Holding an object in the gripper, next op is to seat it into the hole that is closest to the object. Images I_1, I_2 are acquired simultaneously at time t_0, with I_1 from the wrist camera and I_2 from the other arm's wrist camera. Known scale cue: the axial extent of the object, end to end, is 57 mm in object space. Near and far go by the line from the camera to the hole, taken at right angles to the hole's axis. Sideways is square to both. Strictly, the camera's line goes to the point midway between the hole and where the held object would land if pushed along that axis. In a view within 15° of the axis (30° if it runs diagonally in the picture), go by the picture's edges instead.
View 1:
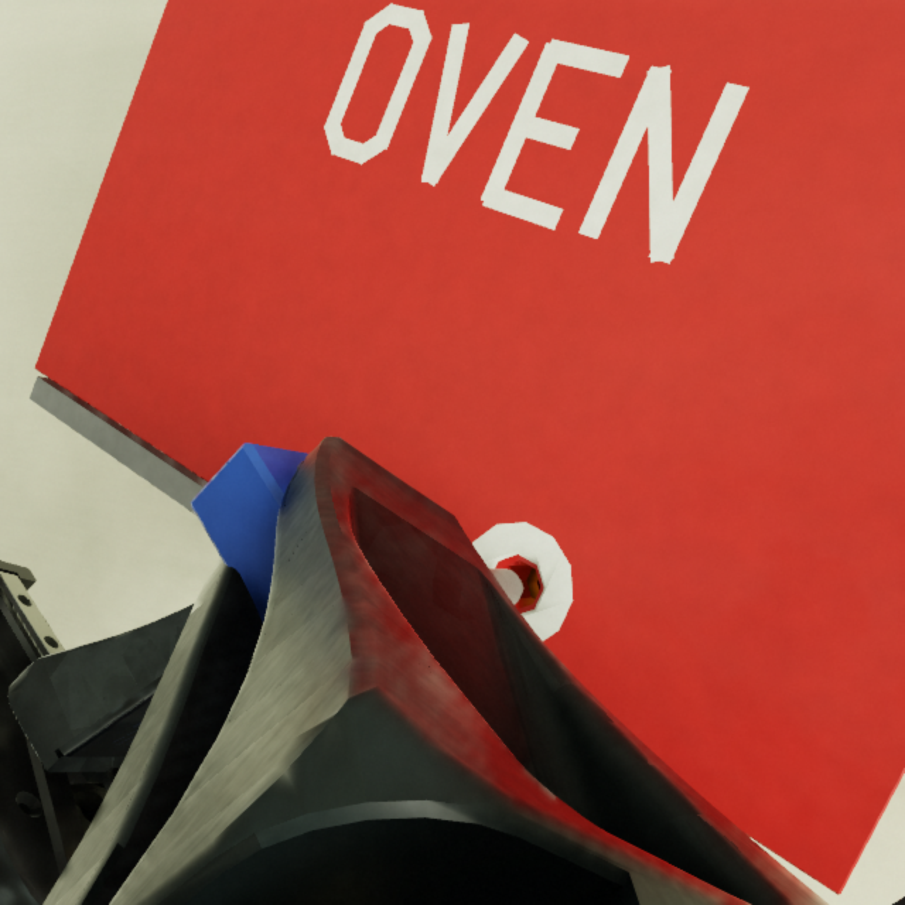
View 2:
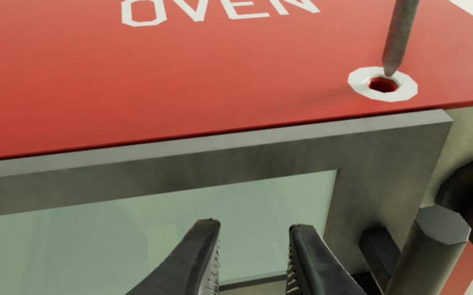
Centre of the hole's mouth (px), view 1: (514, 585)
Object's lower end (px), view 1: (517, 587)
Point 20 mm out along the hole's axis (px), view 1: (452, 589)
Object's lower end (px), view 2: (388, 75)
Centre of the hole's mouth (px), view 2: (382, 83)
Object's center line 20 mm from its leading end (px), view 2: (405, 9)
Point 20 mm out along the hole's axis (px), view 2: (398, 18)
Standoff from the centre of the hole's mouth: 2.1 mm
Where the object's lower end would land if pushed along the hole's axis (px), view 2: (386, 81)
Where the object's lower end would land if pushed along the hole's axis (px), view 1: (523, 587)
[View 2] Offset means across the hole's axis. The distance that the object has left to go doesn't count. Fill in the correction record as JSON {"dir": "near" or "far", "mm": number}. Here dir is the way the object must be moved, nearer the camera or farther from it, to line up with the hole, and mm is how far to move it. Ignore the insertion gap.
{"dir": "near", "mm": 1.3}
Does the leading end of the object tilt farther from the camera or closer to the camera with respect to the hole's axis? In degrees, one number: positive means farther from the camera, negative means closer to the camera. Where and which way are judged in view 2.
-2
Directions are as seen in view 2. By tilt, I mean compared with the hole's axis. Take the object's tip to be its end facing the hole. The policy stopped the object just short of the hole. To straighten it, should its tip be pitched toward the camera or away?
Its tip should be pitched away from the camera.
